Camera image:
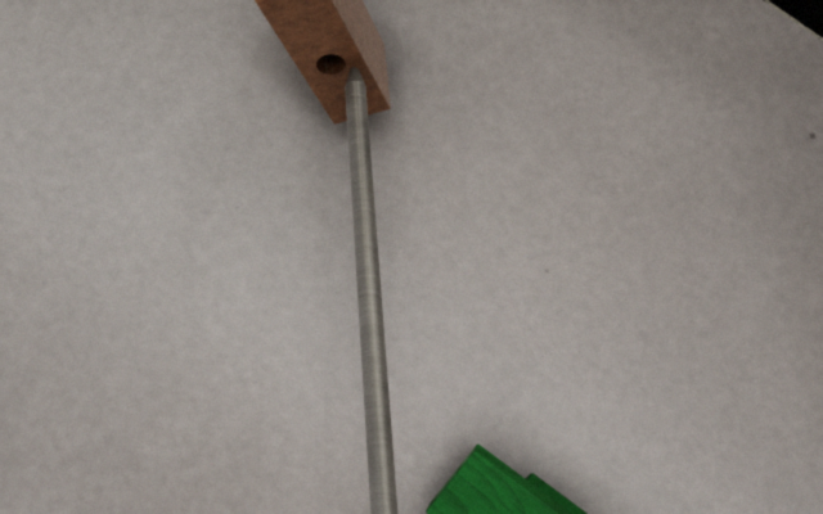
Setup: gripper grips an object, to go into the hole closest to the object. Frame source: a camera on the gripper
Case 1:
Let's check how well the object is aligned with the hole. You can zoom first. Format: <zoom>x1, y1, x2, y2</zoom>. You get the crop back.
<zoom>280, 30, 410, 160</zoom>
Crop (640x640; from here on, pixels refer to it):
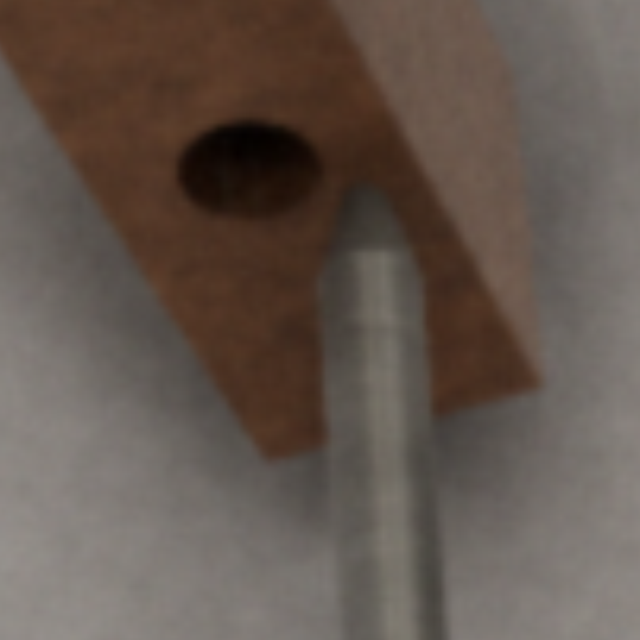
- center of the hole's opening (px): (249, 170)
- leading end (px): (364, 195)
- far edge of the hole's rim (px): (253, 219)
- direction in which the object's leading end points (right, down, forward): [-0.08, -0.85, 0.52]
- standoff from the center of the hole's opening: 0.9 mm
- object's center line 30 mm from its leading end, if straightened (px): (394, 599)
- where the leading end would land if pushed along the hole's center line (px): (363, 184)
